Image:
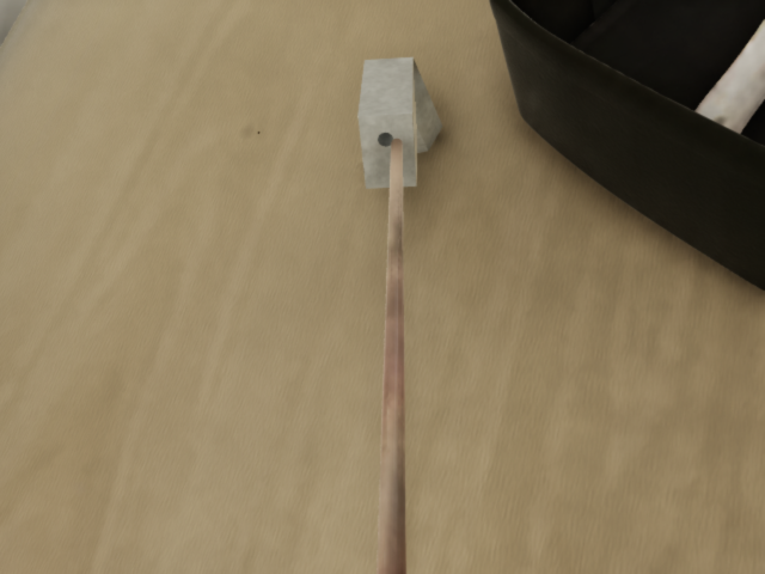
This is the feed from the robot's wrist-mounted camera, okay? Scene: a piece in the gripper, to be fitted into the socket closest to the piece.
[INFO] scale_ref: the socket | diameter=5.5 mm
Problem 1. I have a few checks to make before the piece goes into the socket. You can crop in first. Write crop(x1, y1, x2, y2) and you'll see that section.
crop(330, 90, 450, 210)
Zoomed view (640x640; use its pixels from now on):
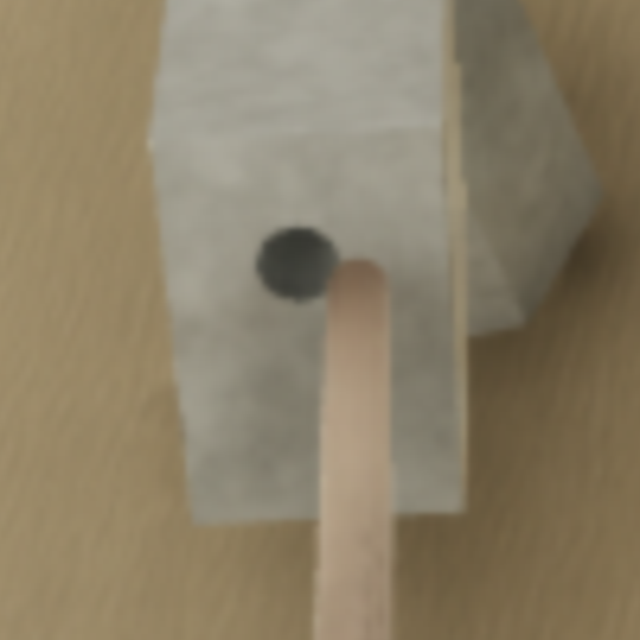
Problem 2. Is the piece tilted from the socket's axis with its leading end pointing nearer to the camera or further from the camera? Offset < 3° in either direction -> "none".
nearer
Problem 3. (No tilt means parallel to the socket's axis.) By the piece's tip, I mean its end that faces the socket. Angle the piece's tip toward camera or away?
away
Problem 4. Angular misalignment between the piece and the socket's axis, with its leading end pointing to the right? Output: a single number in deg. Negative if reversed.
-1
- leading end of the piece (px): (358, 276)
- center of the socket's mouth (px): (298, 264)
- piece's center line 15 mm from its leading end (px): (356, 425)
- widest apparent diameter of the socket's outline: 85 px
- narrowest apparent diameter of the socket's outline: 74 px
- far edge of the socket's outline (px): (296, 302)
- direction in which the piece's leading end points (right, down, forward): [0.02, -0.74, 0.67]
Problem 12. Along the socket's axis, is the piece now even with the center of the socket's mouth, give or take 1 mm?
yes
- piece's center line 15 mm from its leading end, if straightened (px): (354, 398)
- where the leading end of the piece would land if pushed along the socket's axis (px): (358, 272)
